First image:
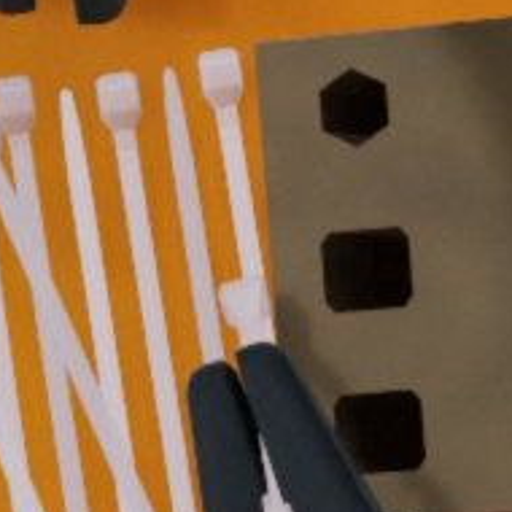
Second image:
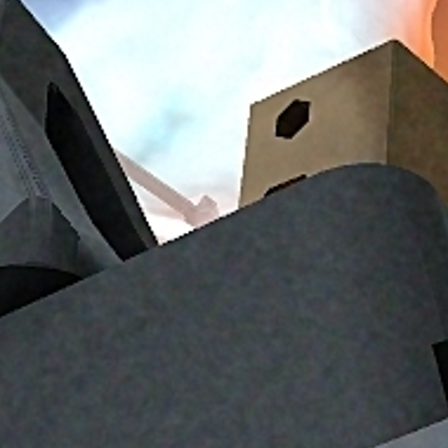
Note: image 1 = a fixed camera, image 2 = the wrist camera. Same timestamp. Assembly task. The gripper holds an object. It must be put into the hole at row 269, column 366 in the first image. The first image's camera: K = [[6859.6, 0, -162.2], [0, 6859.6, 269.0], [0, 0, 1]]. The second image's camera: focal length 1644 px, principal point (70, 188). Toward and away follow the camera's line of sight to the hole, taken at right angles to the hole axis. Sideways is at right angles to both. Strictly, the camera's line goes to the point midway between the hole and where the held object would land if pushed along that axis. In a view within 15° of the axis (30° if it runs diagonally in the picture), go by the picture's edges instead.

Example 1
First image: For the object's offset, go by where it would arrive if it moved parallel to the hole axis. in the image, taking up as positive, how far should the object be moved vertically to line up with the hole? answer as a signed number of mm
+2.6 mm

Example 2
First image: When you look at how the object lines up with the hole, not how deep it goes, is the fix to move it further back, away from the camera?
No

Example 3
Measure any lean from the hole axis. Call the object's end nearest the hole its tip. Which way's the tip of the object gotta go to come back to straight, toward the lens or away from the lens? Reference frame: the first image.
Toward

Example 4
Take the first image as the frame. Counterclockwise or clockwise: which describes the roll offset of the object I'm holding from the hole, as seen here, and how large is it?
Counterclockwise, 10°.

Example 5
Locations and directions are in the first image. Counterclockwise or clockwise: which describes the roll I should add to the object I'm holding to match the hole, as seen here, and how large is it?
Clockwise, 10°.

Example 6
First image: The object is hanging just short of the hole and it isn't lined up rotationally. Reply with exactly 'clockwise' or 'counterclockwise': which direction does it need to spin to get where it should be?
clockwise

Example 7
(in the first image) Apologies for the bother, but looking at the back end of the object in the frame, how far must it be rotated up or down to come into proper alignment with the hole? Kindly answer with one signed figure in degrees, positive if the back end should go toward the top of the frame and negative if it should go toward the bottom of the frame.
+14°
